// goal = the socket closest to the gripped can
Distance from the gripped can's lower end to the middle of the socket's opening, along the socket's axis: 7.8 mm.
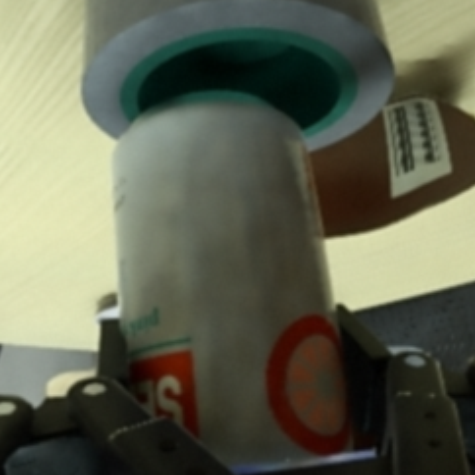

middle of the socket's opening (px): [239, 100]
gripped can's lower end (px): [204, 132]
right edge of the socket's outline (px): [340, 95]
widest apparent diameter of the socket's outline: 204 px
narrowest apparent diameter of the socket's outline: 104 px
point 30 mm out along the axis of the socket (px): [247, 193]
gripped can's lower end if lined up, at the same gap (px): [241, 122]
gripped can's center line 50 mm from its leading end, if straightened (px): [212, 297]
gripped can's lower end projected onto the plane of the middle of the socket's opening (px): [203, 110]

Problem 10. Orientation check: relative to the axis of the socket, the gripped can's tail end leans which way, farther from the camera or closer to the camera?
closer

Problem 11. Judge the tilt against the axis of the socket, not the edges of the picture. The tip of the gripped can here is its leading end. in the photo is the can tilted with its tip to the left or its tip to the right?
left

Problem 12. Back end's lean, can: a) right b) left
a

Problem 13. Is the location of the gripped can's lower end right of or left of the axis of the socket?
left

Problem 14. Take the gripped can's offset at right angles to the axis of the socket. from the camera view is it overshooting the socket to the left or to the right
to the left

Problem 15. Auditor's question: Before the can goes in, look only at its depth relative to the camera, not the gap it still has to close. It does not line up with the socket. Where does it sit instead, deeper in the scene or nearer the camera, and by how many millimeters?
Deeper in the scene, 4.5 mm

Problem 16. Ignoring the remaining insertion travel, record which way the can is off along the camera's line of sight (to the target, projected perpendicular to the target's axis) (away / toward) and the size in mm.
Away, 4.5 mm
